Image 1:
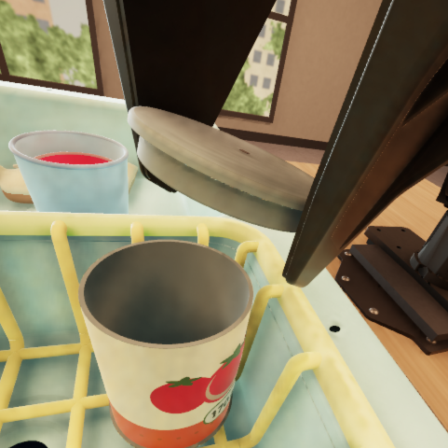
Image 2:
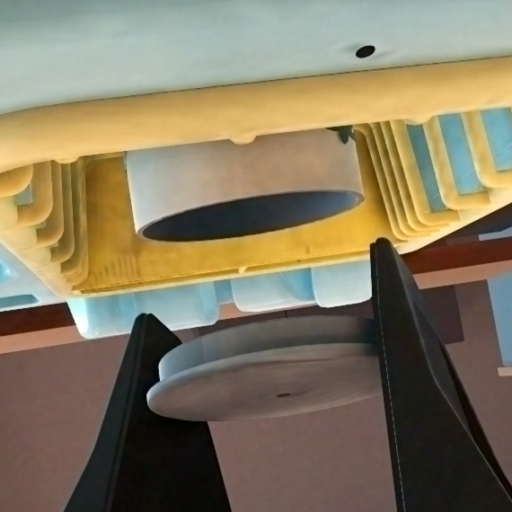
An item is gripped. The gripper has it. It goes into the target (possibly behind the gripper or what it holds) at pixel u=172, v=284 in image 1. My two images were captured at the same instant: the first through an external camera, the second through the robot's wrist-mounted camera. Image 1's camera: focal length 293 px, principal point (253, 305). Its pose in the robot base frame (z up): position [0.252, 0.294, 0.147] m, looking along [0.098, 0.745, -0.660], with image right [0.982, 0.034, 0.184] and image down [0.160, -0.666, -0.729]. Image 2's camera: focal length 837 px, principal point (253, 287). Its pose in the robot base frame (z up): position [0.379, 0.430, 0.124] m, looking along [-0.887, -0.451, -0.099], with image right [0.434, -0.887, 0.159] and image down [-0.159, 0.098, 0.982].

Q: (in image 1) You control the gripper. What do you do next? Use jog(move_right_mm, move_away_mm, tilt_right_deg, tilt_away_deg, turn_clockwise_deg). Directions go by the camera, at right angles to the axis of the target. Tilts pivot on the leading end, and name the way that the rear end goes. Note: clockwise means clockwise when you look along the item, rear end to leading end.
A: jog(-13.0, -3.9, -12, -6, 0)
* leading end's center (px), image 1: (233, 186)
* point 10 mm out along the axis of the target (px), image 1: (172, 252)
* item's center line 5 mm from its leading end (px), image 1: (241, 164)
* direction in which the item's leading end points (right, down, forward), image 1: [-0.38, 0.76, 0.53]
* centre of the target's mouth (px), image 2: (250, 217)
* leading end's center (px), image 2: (277, 352)
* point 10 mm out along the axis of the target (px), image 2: (258, 267)
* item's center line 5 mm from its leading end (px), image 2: (281, 380)
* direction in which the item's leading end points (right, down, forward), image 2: [-0.13, -0.94, 0.33]
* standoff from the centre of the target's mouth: 26.8 mm
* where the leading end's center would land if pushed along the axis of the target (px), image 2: (252, 202)
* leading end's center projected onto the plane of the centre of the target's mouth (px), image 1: (220, 279)
